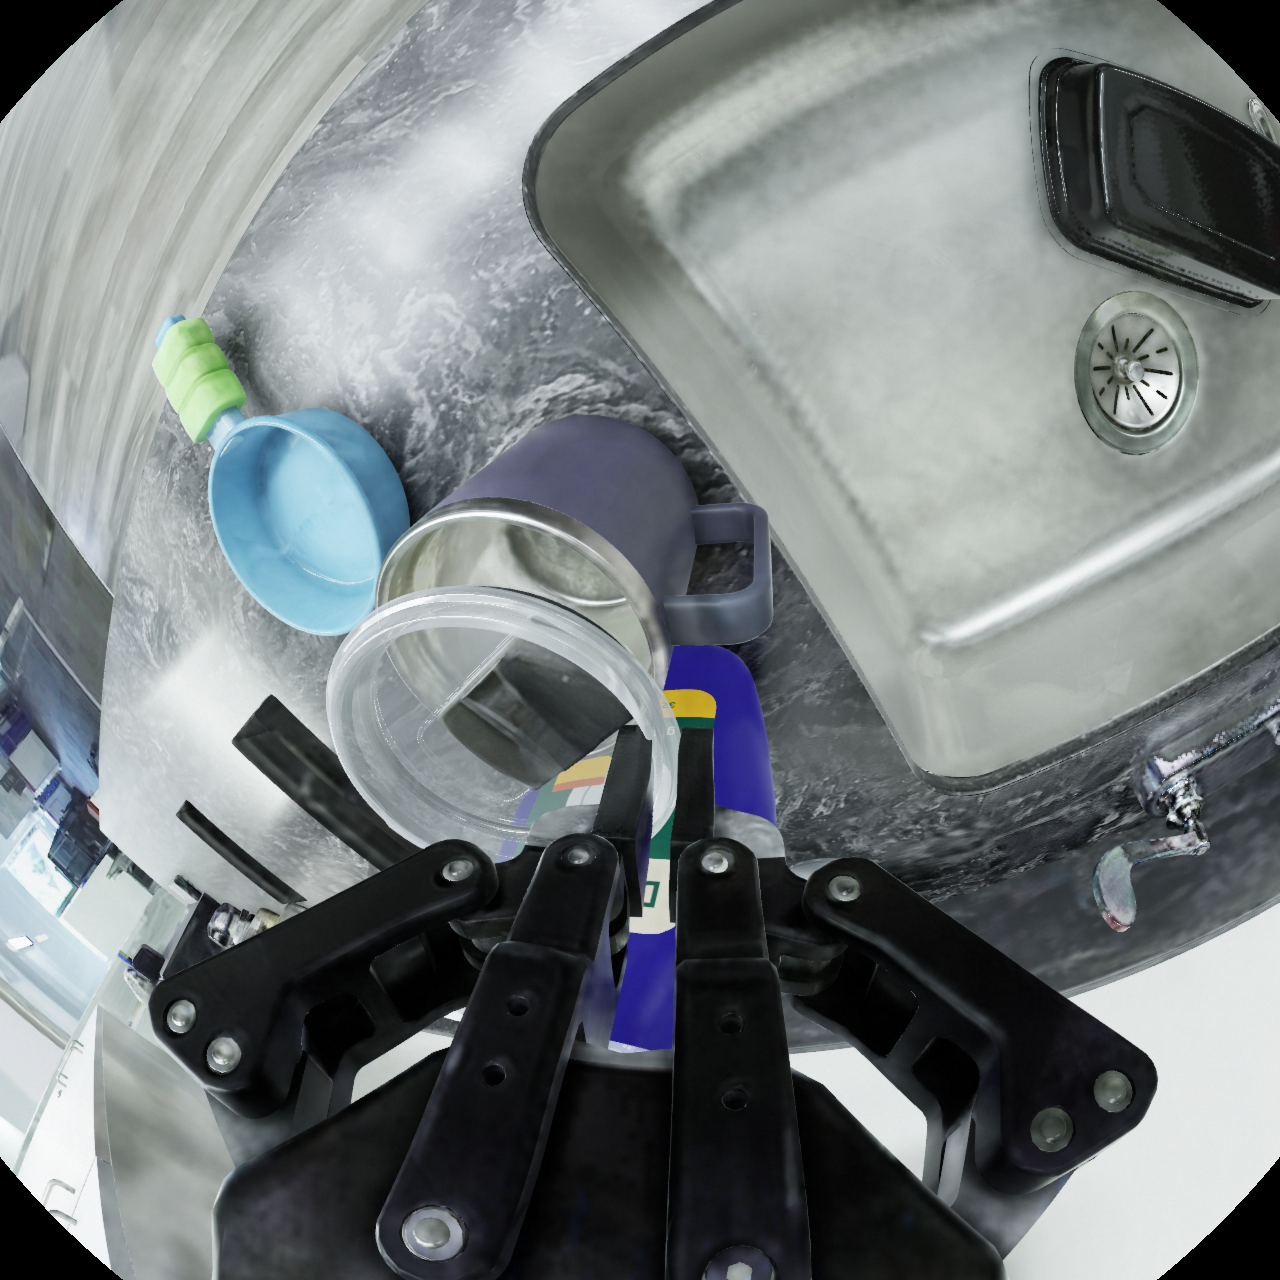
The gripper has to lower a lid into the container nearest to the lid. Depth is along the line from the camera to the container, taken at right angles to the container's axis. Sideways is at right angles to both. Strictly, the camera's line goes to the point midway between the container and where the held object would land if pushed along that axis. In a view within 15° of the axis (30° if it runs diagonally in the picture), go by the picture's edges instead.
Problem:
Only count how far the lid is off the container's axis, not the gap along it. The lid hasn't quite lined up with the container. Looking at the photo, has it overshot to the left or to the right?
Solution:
It has overshot to the right.
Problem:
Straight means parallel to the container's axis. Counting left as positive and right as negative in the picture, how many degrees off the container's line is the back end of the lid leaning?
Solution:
-3°
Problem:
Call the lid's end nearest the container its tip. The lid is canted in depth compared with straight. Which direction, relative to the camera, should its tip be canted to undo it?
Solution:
Toward the camera
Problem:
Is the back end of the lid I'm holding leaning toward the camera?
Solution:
Yes.
